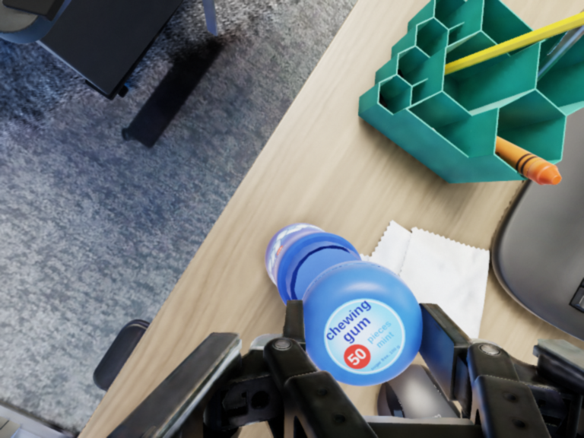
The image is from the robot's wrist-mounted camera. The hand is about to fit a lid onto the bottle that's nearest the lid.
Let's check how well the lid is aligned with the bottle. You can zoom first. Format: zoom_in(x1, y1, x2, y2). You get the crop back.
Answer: zoom_in(250, 200, 470, 420)
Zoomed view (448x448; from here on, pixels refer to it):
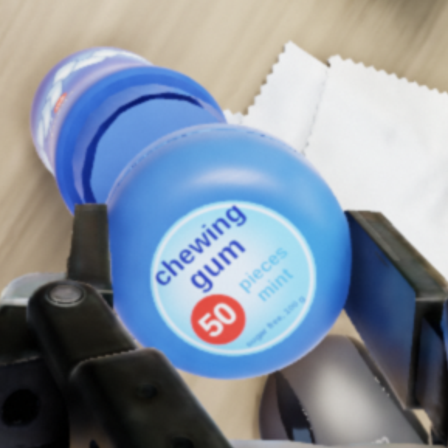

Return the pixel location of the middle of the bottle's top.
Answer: x=164, y=173

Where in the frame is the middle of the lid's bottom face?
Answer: x=217, y=236

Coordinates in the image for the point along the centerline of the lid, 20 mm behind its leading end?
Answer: x=231, y=278

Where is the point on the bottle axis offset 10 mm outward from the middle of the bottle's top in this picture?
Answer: x=175, y=182

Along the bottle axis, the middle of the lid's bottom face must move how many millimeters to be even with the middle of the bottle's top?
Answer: 39.4 mm

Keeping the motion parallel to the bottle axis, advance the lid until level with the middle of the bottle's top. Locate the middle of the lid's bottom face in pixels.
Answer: x=169, y=189

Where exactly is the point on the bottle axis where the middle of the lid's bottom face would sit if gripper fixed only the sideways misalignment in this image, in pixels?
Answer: x=212, y=217

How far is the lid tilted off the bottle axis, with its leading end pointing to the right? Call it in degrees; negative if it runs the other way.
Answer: +12

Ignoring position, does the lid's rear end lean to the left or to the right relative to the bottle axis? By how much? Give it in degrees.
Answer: Left, 12°

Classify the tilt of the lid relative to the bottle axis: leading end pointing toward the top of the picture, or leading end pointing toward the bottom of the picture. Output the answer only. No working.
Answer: Up

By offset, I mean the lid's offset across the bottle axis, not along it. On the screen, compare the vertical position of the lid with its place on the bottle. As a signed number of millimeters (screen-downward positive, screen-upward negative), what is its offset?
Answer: +4.7 mm

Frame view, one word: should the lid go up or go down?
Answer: up

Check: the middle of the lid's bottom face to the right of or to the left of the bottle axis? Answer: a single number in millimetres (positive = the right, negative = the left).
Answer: +1.3

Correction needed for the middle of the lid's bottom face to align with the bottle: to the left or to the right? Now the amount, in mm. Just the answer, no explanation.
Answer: Left, 1.3 mm
